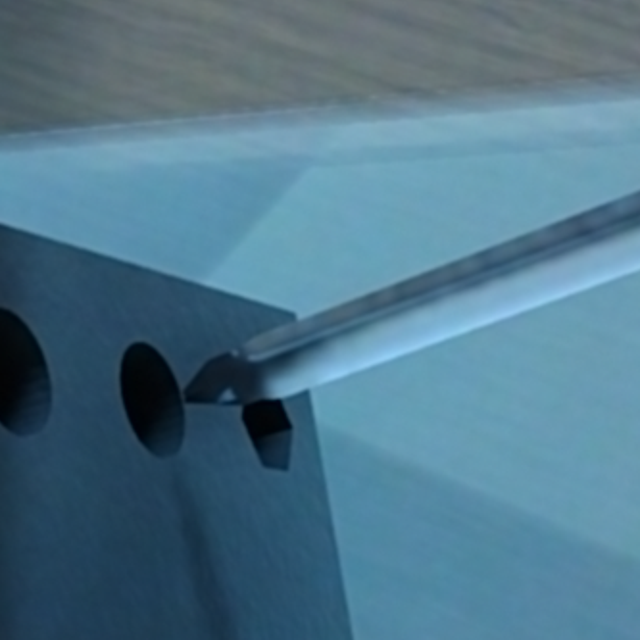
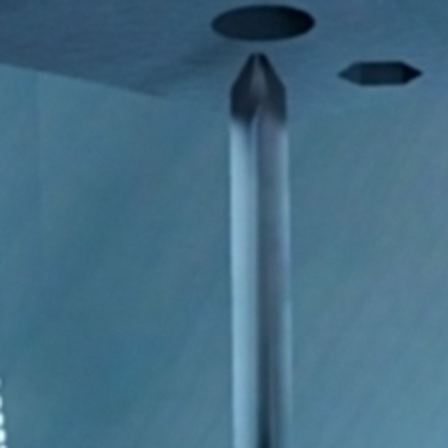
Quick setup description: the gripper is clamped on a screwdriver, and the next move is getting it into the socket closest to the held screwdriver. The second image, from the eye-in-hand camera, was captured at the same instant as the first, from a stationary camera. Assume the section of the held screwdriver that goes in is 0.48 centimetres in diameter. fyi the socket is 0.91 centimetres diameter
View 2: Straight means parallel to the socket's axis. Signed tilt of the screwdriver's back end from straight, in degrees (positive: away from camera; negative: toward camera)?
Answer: -5°

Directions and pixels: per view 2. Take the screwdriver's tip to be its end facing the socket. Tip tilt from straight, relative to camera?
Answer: 5° away from the camera.

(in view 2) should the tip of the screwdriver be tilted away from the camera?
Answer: no
